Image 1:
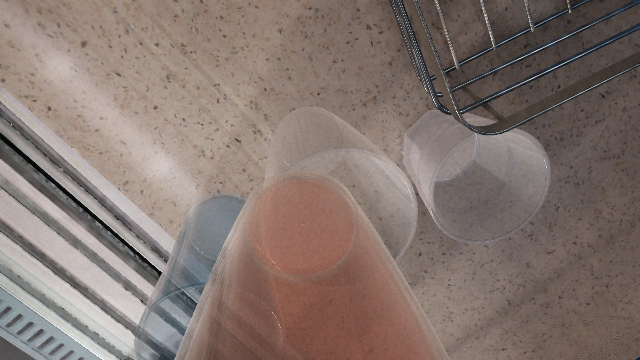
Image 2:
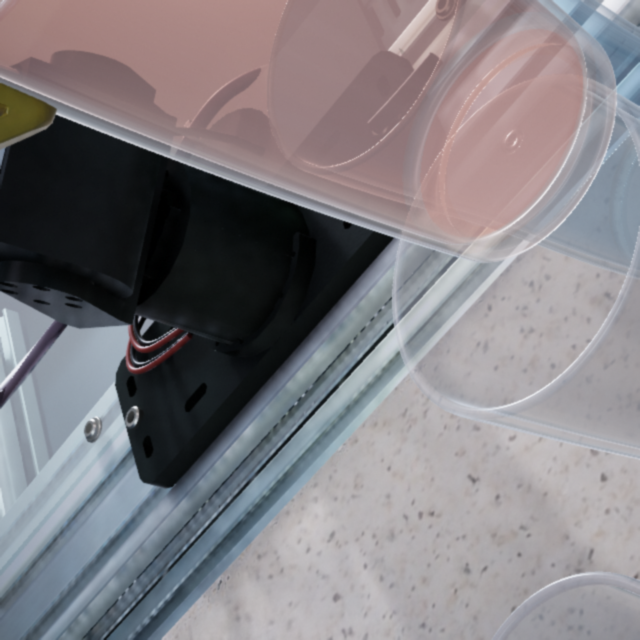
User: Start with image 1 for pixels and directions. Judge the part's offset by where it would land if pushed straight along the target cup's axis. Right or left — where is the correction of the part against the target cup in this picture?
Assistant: Right
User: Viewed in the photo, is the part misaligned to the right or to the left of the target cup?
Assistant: Left
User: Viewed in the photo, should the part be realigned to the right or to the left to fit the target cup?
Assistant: Right
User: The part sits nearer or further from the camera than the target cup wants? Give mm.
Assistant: Nearer, 10.1 mm.
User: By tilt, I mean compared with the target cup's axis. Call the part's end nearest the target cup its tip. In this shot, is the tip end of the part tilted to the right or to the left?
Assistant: It's tilted to the right.
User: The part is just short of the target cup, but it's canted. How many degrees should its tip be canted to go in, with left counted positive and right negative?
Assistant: +4°
